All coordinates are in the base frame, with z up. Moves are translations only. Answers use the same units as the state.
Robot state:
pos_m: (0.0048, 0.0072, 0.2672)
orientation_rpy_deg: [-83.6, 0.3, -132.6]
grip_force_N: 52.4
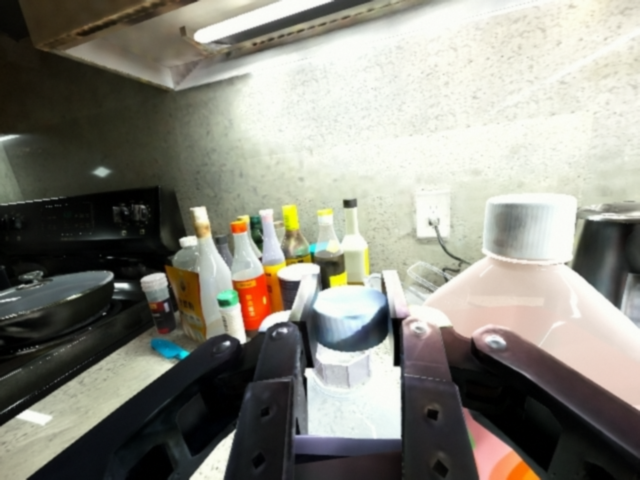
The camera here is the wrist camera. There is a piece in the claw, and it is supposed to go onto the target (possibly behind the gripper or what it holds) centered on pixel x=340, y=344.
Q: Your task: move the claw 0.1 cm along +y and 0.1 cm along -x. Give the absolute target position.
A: (0.0038, 0.0082, 0.2672)
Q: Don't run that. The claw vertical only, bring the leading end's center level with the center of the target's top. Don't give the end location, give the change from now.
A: (0.0000, 0.0000, -0.0069)
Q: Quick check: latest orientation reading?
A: [-83.6, 0.3, -132.6]
